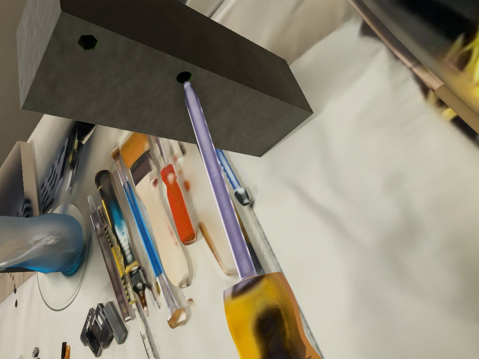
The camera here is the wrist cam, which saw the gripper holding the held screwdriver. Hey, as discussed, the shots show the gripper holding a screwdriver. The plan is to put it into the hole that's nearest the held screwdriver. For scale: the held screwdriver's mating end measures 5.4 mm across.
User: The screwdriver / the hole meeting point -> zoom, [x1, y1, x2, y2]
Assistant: [130, 40, 240, 150]
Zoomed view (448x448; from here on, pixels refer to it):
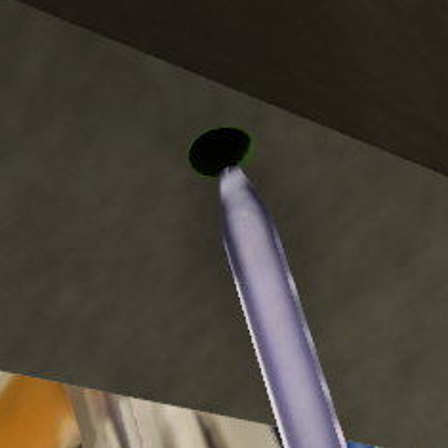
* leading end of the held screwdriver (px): x=231, y=173
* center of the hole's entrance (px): x=221, y=152
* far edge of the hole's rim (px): x=229, y=174
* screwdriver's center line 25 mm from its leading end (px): x=296, y=381
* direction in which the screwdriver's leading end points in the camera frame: [-0.30, -0.87, 0.38]
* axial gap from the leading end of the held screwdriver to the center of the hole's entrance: 5.0 mm
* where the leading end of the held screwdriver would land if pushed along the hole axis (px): x=218, y=137
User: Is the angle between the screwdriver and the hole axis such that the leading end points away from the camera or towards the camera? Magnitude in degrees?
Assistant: towards, 2°
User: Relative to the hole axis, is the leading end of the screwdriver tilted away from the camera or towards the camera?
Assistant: towards
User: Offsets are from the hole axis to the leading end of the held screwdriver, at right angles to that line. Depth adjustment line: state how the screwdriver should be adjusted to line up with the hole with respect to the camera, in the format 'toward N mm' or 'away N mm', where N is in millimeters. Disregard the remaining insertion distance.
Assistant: away 2.0 mm
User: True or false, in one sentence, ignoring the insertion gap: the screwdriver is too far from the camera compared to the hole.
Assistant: False, it is not too far from the camera.
